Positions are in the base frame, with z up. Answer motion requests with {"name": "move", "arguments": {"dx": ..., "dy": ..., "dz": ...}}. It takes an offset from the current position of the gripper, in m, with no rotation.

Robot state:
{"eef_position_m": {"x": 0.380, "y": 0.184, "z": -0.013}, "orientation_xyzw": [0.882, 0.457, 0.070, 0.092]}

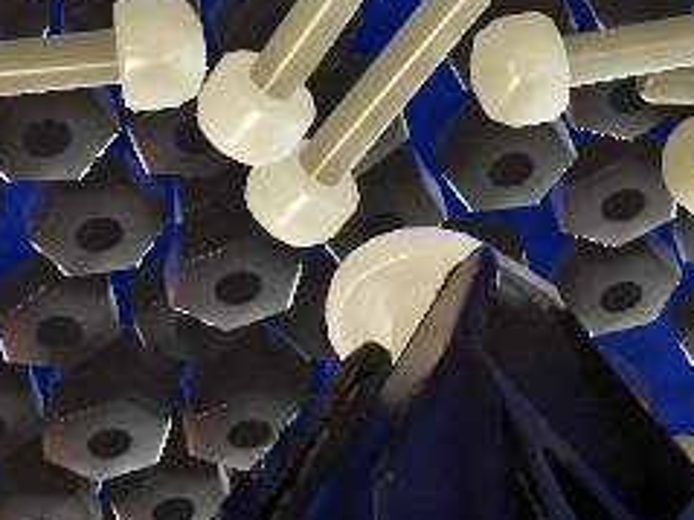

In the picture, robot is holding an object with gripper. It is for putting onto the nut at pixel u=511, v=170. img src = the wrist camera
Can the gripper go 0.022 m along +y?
{"name": "move", "arguments": {"dx": 0.000, "dy": 0.022, "dz": 0.000}}
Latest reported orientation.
[0.882, 0.457, 0.070, 0.092]
